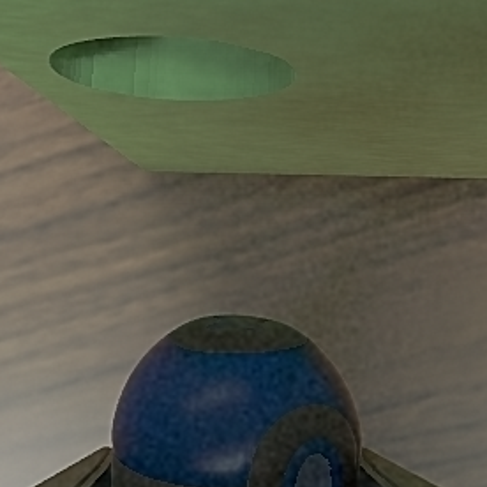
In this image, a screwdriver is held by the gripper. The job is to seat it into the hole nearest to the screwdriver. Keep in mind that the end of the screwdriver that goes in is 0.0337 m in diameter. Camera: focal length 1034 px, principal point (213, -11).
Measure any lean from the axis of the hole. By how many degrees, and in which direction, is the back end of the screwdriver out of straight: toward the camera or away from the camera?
14°, away from the camera
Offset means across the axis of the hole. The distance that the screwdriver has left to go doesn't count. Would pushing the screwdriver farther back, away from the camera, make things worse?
Yes
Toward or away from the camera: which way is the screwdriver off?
Away from the camera
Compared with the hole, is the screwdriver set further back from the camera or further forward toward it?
Further back
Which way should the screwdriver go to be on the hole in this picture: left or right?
left
